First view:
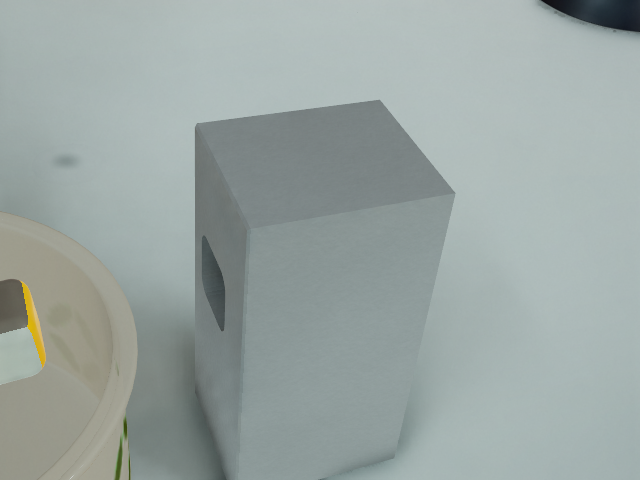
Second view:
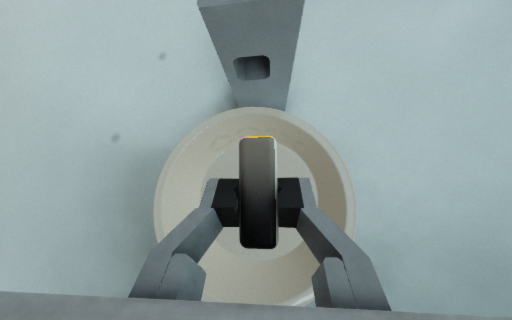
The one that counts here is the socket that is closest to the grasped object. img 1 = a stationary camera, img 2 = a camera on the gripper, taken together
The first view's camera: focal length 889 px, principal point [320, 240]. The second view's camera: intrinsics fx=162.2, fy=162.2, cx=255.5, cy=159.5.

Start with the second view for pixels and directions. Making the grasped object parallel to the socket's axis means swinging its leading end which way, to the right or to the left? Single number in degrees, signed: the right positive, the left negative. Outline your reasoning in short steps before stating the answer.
Leading end at [258, 138]
50 mm back along its center line: [259, 239]
If it were straight, that would be at [260, 243]
The difference has a component of 0.4 px to the left
At about 2.12 px/mm, that's 0.4 / 2.12 = 0.2 mm
Its back end leans asin(0.2 / 50) = 0° that way
So: 0
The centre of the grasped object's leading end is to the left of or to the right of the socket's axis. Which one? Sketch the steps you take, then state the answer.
Leading end at [258, 138], socket at [252, 69]
Gap along the axis ≈ 39.8 mm
Pushed straight in, it lands at [256, 68]
Its miss has a component of 4.5 px to the right
Scale that way ≈ 1.82 px/mm
Offset = 4.5 / 1.82 = 2.5 mm
So: Right
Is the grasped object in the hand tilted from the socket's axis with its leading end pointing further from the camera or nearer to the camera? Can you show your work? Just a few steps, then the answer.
Leading end at [258, 138]
50 mm back along its center line: [259, 239]
If it were straight, that would be at [260, 243]
The difference has a component of 3.4 px further from the camera
At about 0.71 px/mm, that's 3.4 / 0.71 = 4.8 mm
Its back end leans asin(4.8 / 50) = 6° that way, so its leading end points nearer to the camera
So: Nearer
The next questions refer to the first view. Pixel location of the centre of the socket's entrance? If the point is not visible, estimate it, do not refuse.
[212, 283]
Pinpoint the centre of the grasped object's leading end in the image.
[37, 322]
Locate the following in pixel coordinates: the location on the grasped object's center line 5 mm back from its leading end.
[14, 328]
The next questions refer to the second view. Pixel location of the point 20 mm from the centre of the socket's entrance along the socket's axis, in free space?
[252, 102]
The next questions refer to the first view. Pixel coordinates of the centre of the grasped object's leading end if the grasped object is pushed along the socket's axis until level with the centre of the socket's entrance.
[216, 288]
